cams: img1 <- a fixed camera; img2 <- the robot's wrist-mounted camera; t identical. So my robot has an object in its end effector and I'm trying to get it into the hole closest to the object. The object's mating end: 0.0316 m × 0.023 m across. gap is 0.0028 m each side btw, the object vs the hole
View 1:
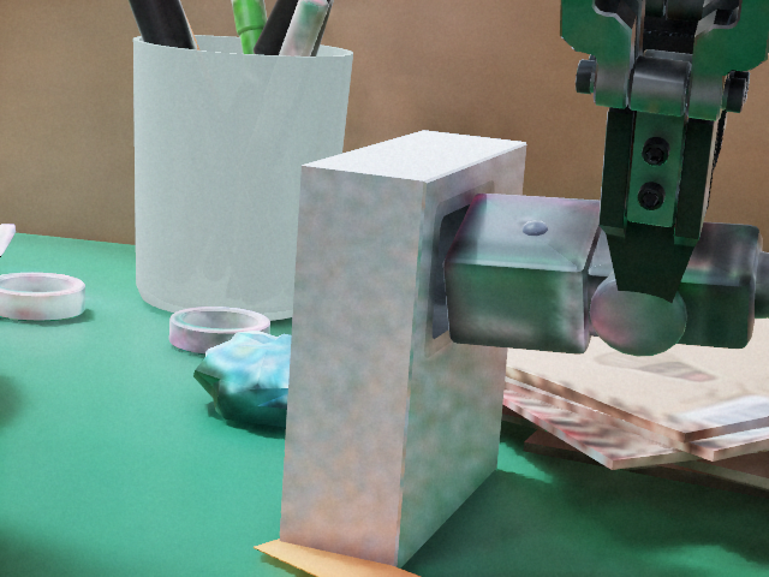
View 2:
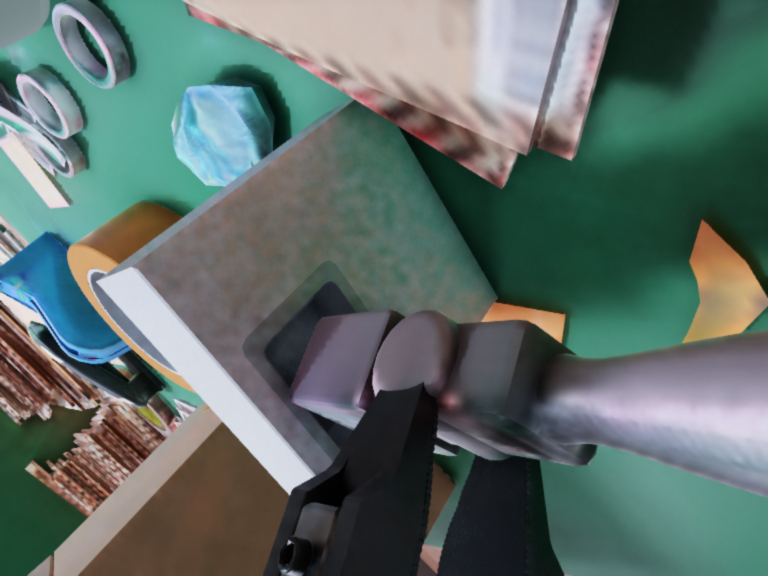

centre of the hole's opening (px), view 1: [461, 265]
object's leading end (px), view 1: [460, 266]
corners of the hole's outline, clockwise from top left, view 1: [441, 217], [489, 195], [479, 308], [431, 341]
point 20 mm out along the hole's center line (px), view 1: [543, 277]
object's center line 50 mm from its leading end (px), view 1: [678, 283]
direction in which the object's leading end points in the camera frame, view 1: [-0.95, -0.08, 0.29]
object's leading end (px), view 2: [348, 380]
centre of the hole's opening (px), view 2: [338, 365]
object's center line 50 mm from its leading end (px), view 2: [490, 388]
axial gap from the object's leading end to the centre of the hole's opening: 1.3 mm
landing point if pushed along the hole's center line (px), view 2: [345, 380]
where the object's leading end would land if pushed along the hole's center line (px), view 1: [455, 265]

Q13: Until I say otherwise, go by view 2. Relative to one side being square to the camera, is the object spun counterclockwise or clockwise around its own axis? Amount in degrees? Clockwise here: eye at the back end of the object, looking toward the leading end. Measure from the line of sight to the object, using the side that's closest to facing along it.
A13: clockwise, 20°

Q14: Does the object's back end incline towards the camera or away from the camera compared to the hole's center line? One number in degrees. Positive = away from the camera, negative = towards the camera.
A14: -4

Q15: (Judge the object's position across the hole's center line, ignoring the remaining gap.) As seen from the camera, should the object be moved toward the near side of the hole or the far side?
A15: near

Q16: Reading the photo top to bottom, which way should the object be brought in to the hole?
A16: Toward the top

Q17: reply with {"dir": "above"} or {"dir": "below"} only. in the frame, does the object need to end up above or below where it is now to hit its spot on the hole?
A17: {"dir": "above"}

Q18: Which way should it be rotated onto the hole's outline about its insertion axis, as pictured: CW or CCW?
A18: CW

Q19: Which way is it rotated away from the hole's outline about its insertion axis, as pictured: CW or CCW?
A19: CCW
